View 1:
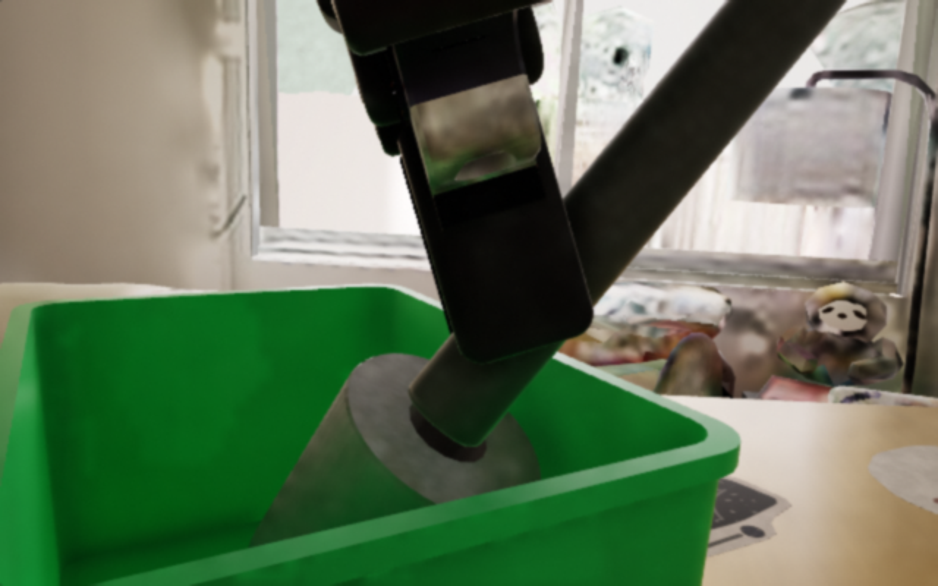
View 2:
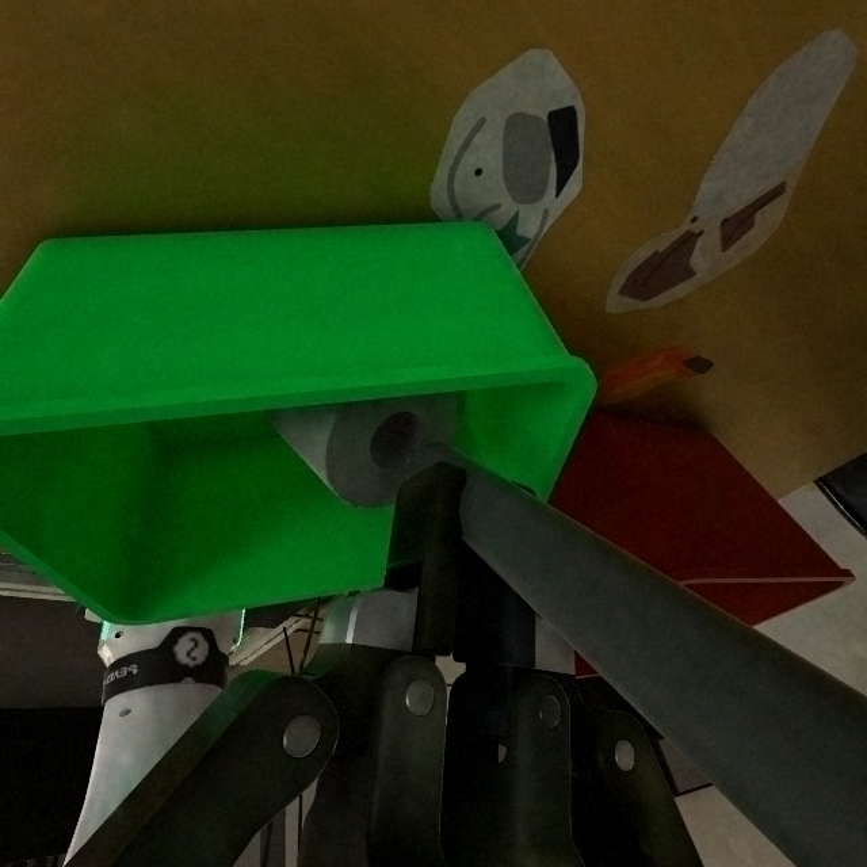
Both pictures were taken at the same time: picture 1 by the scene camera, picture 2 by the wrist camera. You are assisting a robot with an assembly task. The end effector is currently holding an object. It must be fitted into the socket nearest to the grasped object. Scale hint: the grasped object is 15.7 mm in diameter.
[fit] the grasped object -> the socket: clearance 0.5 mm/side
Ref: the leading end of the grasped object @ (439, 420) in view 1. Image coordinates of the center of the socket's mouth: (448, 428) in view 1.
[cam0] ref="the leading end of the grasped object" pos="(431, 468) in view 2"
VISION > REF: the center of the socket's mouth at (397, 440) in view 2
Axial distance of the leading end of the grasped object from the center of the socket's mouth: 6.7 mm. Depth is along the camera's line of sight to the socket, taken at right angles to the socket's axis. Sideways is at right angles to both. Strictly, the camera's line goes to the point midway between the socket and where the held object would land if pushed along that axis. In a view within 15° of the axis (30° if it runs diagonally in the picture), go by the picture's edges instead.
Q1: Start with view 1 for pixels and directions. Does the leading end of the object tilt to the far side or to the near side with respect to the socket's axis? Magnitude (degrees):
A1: near side, 22 deg
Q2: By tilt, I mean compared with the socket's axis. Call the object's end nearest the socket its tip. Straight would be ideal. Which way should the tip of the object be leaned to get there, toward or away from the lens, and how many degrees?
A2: Away from the lens, 22°
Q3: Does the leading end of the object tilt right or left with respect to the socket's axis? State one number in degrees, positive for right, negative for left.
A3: -4
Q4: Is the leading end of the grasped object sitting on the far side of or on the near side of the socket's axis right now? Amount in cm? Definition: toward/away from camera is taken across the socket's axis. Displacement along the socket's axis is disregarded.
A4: near side, 1.01 cm
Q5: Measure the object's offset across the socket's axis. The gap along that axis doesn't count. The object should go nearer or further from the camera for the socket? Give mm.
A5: Further, 10.1 mm.
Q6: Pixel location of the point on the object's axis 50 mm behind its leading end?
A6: (624, 195)
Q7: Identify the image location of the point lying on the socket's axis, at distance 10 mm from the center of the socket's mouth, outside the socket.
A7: (475, 390)
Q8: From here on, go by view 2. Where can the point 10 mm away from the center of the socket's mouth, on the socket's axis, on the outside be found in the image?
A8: (419, 457)
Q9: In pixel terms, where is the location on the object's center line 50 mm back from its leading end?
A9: (534, 548)
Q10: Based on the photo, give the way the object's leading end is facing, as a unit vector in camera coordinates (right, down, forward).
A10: [-0.37, -0.22, 0.90]
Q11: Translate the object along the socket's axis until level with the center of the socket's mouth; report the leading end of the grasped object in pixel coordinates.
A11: (417, 457)
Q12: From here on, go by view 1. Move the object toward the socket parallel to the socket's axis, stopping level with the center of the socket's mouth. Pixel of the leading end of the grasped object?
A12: (420, 447)
